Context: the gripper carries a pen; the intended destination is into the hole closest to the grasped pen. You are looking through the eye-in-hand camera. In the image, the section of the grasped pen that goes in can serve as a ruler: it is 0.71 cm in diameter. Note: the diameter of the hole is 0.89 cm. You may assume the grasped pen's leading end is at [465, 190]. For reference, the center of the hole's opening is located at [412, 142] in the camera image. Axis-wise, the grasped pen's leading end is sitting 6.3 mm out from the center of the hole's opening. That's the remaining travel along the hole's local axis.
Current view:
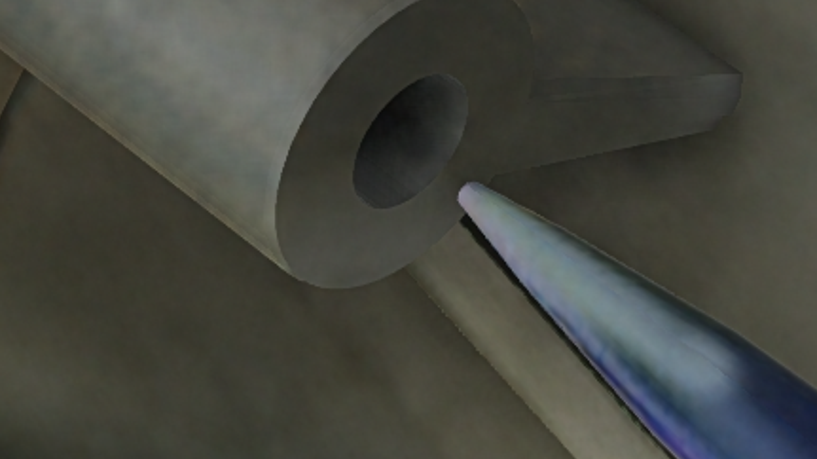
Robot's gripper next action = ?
Swing the pen's back end 3° toward the top of the picture, pivoting on its leading end. Shift the pen 3.4 mm to the far side. Then push it straight in.
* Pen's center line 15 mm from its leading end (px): [666, 359]
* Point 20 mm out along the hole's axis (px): [678, 338]
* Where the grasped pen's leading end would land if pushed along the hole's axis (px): [381, 128]
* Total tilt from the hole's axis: 4°
